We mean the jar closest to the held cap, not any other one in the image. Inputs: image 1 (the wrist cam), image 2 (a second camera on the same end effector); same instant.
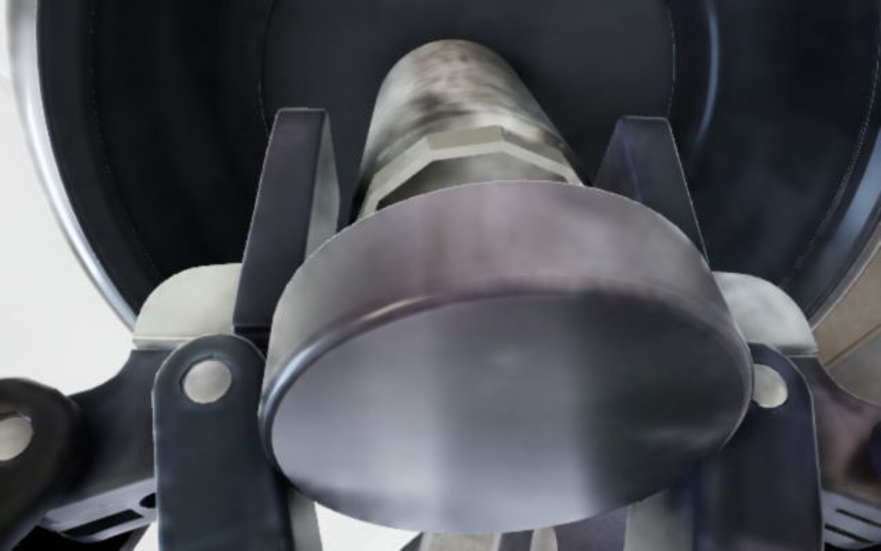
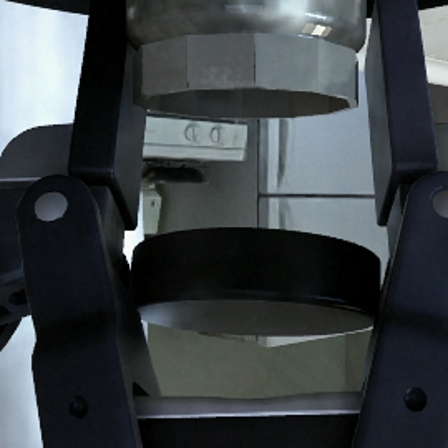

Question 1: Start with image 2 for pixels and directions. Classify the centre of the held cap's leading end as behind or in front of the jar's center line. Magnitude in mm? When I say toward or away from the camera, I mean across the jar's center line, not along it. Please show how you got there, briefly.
Image 2: leading end at (257, 260), jar at (247, 105)
Image 1: leading end at (492, 348), jar at (480, 270)
Let g be the gap along the axis, d the offset away from image 2's camera, and s the offset to the right in image 2
s ≈ 1.7 mm
In image 2 it looks 27.7 mm out along the axis: 0.99 g + 0.14 d = 27.7
In image 1 it looks 8.3 mm out along the axis: 0.48 g - 0.85 d - 0.23 s = 8.3
Solving: g = 27.2 mm, d = 5.2 mm
Final answer: 5.2 mm behind
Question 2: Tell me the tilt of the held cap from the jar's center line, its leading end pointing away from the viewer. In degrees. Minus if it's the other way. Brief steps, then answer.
If it were straight, the held cap would be seen about 94° from end-on
It's seen about 77° from end-on
Its tail end leans 94 - 77 = 17° toward the viewer, so its leading end points away from the viewer
Final answer: 17
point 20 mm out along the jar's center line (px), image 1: (494, 350)
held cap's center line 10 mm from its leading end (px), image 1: (504, 435)
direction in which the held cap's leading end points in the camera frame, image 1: [-0.06, -0.73, 0.68]
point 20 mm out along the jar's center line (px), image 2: (248, 221)
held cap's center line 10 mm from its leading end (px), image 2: (255, 315)
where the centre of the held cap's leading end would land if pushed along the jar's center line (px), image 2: (257, 110)
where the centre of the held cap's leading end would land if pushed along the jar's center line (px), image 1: (472, 236)
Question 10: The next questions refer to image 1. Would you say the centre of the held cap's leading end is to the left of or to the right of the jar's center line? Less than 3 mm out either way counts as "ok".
ok
